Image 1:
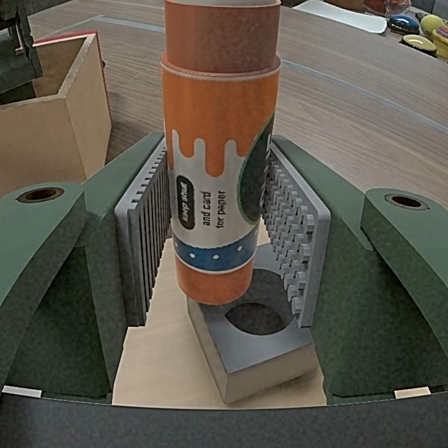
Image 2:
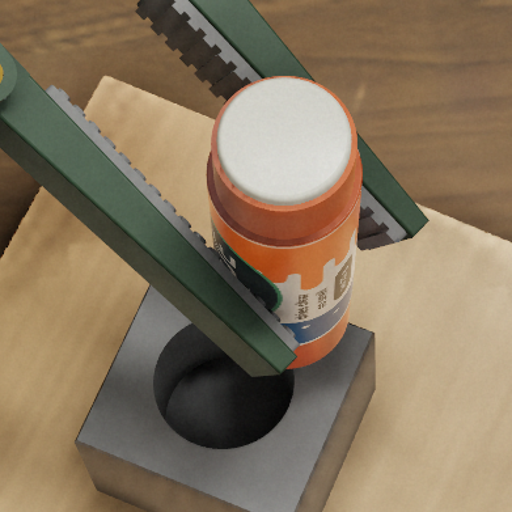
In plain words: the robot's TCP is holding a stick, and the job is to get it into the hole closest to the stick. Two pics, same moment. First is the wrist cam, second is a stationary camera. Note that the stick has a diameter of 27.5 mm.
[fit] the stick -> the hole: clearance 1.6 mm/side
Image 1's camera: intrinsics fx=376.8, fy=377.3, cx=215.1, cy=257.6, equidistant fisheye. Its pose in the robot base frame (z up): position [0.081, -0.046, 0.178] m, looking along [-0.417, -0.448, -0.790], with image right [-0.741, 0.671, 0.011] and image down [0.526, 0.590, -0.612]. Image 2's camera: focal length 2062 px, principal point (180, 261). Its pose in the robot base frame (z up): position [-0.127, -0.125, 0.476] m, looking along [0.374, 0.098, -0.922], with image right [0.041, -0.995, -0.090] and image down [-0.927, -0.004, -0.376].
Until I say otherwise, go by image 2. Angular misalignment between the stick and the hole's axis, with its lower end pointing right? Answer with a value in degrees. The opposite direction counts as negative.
-2

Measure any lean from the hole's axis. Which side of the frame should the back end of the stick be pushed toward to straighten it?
Left
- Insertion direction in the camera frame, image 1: [-0.01, 0.61, 0.79]
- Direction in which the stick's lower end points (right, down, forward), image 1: [-0.02, 0.66, 0.75]
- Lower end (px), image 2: (285, 307)

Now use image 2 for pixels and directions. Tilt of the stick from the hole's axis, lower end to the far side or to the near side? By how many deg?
4° to the far side
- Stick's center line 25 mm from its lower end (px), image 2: (285, 269)
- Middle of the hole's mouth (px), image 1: (259, 300)
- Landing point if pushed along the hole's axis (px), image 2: (288, 330)

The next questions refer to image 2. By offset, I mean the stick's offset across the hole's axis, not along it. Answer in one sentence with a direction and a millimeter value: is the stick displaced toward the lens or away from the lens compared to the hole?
It is displaced 9.1 mm away from the lens.

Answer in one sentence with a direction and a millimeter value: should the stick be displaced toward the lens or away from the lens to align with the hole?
It should be displaced 9.1 mm toward the lens.
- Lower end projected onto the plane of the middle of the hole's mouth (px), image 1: (213, 295)

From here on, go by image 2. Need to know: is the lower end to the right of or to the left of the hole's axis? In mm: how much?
15.7 mm right

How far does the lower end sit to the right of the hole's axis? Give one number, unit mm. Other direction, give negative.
15.7
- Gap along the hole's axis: 14.2 mm
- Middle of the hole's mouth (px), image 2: (223, 381)
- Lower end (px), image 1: (213, 274)
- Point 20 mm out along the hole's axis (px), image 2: (216, 350)
